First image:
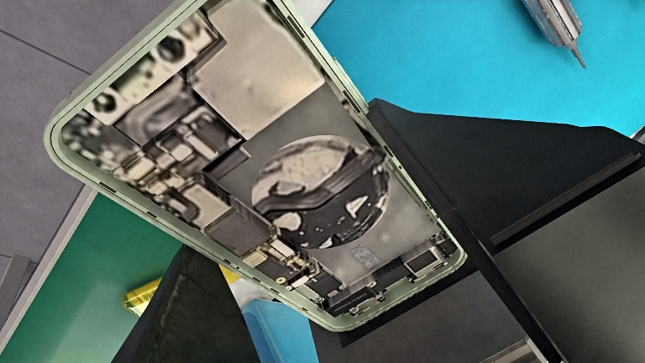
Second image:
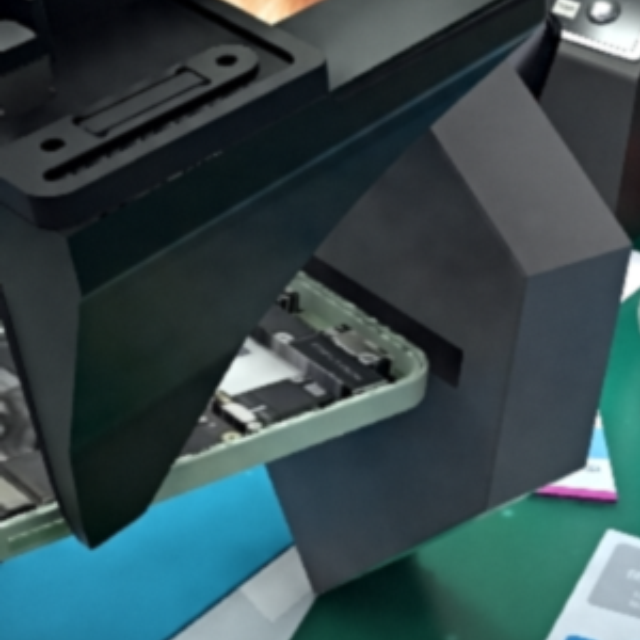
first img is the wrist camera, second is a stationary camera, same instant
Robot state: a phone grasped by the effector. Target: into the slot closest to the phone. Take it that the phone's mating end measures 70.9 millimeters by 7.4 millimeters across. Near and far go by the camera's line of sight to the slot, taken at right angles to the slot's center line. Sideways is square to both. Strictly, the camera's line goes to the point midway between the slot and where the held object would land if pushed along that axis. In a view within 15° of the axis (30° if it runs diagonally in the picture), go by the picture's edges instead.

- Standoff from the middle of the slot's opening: 2.3 mm
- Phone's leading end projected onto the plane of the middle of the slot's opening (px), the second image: (348, 308)
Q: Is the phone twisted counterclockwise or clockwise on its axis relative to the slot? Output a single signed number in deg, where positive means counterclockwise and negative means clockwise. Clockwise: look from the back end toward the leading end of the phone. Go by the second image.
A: -1.0
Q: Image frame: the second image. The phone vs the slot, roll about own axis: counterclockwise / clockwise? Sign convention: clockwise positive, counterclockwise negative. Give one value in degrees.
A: 1.0
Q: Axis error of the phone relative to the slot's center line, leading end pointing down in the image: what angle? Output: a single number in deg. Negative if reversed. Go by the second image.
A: -0.2
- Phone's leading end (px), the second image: (340, 310)
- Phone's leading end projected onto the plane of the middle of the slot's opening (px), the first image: (403, 296)
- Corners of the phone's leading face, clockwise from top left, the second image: (258, 240), (432, 355), (427, 384), (255, 269)
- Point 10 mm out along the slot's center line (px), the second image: (313, 307)
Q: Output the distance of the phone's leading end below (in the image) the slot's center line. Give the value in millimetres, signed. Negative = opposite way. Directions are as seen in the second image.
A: 2.2
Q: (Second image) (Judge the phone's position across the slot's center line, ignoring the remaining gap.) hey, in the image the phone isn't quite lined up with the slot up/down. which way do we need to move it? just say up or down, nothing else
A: up
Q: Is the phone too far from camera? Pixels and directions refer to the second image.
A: Yes
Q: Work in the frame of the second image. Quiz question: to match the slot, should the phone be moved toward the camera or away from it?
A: Toward it
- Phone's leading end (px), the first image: (401, 294)
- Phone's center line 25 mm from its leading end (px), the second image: (249, 337)
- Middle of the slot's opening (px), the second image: (348, 297)
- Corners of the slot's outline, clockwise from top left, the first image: (336, 330), (472, 250), (484, 266), (342, 348)
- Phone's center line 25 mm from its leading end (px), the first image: (376, 270)
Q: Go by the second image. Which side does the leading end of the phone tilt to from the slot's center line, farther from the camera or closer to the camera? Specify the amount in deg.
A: 1.2° farther
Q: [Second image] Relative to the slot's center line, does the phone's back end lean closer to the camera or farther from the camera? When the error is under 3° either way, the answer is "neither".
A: neither
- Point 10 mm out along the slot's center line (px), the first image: (397, 291)
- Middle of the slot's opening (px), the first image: (406, 300)
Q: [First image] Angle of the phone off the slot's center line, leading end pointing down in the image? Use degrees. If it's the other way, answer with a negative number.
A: -1.2
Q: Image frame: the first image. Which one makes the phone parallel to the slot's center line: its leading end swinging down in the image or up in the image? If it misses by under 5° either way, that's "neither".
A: neither
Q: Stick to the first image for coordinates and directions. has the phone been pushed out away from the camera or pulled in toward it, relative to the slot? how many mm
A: pushed out away from the camera, 2.5 mm
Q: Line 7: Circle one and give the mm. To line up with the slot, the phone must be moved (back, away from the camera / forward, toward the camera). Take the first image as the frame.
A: Forward, toward the camera, 2.5 mm
